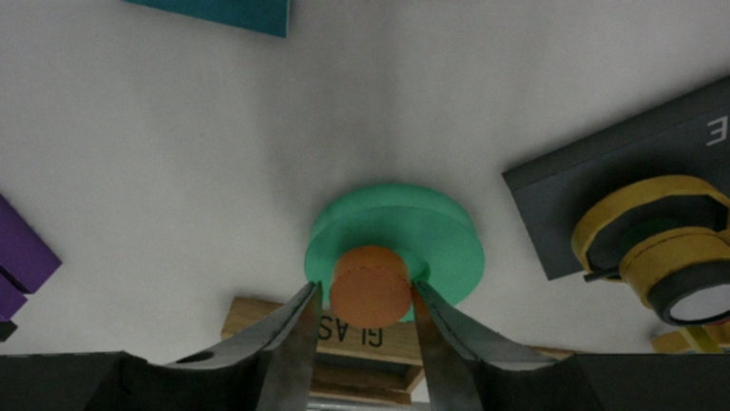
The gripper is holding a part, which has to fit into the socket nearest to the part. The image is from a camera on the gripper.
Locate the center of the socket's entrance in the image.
[393, 274]
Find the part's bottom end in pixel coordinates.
[370, 276]
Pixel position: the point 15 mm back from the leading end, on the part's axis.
[370, 299]
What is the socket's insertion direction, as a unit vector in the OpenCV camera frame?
[0.02, -0.64, 0.77]
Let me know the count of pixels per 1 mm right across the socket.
2.0
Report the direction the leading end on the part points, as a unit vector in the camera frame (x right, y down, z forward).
[0.01, -0.48, 0.88]
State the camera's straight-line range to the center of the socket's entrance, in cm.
17.1 cm
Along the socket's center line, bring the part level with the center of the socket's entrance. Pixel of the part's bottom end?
[370, 262]
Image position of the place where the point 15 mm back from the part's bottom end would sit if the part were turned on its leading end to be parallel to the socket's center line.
[370, 304]
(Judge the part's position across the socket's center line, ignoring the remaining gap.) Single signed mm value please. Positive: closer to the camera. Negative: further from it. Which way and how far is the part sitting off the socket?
9
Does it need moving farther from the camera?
Yes.
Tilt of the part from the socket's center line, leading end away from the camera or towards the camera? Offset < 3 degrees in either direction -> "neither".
Away
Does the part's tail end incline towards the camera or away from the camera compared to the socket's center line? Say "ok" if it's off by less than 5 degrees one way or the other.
Towards
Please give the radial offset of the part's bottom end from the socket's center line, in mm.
14 mm
